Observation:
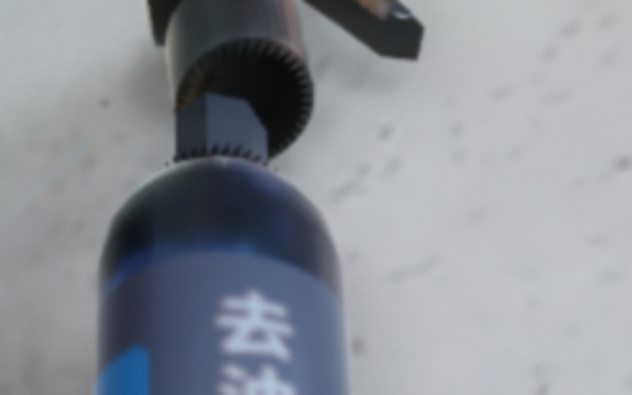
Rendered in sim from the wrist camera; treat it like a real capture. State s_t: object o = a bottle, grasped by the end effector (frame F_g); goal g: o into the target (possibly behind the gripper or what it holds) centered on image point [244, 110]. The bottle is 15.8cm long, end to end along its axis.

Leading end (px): (217, 139)
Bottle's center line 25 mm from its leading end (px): (220, 240)
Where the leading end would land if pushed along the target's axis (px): (215, 126)
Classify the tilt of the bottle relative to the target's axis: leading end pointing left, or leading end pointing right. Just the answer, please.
Right
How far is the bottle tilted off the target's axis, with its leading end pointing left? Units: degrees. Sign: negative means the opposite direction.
-6
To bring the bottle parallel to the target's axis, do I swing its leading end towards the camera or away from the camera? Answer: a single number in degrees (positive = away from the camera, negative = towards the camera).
-3
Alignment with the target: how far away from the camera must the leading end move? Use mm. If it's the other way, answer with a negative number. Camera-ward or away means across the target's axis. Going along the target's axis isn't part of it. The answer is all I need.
-2.3
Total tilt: 7 degrees
